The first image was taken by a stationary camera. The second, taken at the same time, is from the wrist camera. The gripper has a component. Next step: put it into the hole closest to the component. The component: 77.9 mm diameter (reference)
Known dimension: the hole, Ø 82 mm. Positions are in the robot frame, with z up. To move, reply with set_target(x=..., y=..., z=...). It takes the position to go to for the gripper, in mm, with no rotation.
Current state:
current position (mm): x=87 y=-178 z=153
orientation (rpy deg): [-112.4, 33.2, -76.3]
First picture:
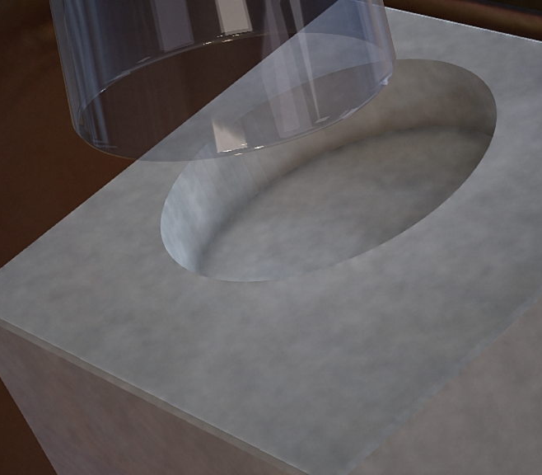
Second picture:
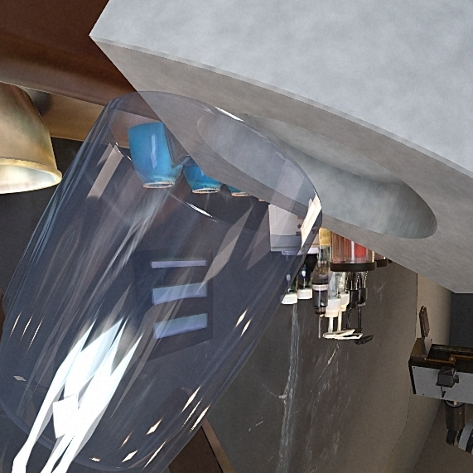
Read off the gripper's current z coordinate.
153
